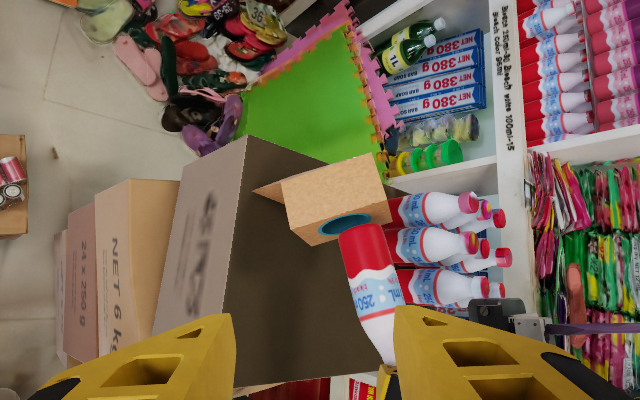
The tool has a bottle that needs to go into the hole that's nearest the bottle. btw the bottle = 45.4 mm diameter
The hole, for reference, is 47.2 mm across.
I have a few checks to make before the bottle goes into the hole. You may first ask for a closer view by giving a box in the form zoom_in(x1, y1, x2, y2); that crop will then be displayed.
zoom_in(280, 200, 480, 400)
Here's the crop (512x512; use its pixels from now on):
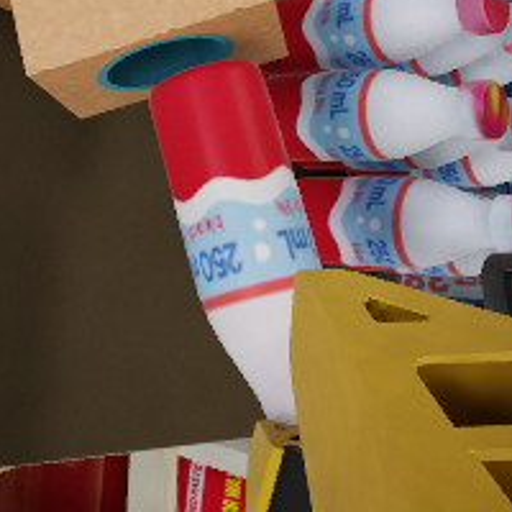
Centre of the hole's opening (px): [165, 63]
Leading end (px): [202, 78]
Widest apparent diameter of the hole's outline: 122 px
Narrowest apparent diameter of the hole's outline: 39 px
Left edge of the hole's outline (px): [106, 79]
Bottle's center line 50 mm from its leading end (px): [238, 203]
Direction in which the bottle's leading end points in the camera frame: [-0.22, -0.90, 0.38]
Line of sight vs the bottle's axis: 74 degrees
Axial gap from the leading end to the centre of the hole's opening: 7.8 mm
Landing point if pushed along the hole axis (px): [197, 60]
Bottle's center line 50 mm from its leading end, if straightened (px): [238, 202]

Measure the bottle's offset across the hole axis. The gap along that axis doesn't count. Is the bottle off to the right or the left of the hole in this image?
The right

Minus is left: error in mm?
12.4 mm

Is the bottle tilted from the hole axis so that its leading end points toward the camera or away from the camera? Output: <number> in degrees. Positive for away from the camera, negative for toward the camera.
-1

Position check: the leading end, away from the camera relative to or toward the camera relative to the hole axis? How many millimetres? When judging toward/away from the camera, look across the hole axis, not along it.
Unclear from this view: probably between 2.0 mm toward and 12.0 mm away. A closer look or another angle would help.
